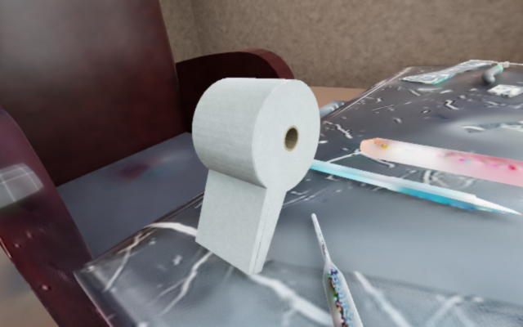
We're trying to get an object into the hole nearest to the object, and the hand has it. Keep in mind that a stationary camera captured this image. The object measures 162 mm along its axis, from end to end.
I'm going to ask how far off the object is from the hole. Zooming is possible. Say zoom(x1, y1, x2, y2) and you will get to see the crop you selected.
zoom(260, 10, 480, 230)
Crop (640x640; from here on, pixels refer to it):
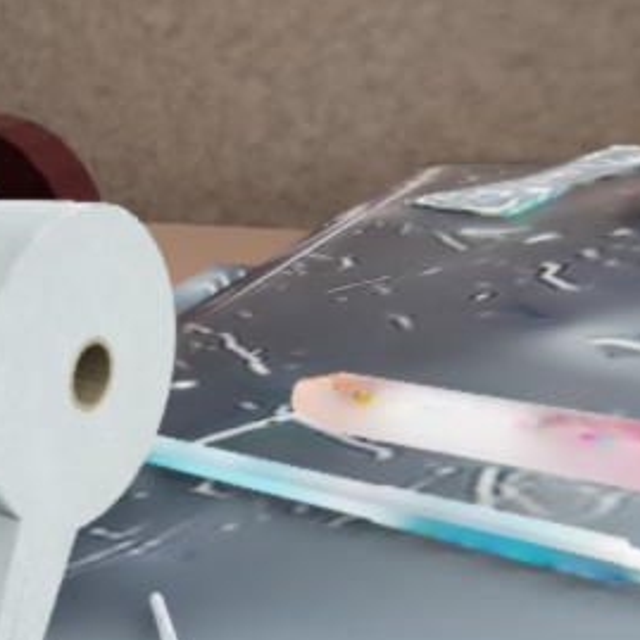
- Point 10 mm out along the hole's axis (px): (146, 385)
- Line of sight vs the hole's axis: 56 degrees
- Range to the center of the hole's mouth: 13.1 cm
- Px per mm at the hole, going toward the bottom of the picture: 6.3
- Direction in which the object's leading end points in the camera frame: [-0.74, -0.21, 0.64]
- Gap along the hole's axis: 34.0 mm
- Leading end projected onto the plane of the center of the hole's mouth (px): (84, 358)
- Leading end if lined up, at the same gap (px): (302, 414)
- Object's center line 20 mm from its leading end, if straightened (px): (470, 425)
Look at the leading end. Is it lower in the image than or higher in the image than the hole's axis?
Higher
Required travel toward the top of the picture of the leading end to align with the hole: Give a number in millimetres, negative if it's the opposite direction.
-2.4
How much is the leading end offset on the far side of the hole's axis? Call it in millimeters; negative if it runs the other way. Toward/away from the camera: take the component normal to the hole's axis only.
-3.0
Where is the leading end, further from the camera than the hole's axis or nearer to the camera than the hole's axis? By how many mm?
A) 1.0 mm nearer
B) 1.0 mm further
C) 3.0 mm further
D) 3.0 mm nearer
D
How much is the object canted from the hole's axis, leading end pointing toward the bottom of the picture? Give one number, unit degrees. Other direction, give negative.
0
